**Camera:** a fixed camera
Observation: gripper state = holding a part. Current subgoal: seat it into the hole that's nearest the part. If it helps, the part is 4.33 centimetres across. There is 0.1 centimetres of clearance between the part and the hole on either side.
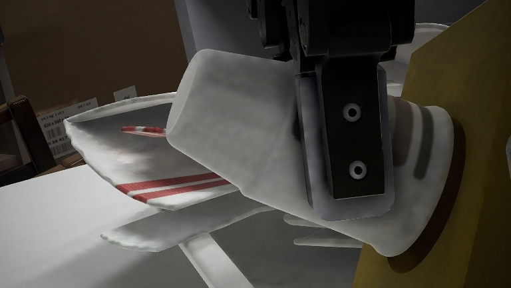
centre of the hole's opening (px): (424, 194)
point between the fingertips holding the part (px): (330, 197)
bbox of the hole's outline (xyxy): [385, 117, 465, 273]
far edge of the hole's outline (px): (398, 184)
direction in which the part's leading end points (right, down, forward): [0.92, 0.34, 0.21]
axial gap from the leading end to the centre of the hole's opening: 3.4 mm
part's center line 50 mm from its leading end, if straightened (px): (248, 120)
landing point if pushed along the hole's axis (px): (426, 187)
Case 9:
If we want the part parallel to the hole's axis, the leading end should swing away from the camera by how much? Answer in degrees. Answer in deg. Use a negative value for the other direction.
0
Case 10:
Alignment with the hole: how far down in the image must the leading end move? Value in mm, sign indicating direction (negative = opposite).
2.3
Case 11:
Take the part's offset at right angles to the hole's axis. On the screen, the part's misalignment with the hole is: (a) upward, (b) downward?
(a) upward
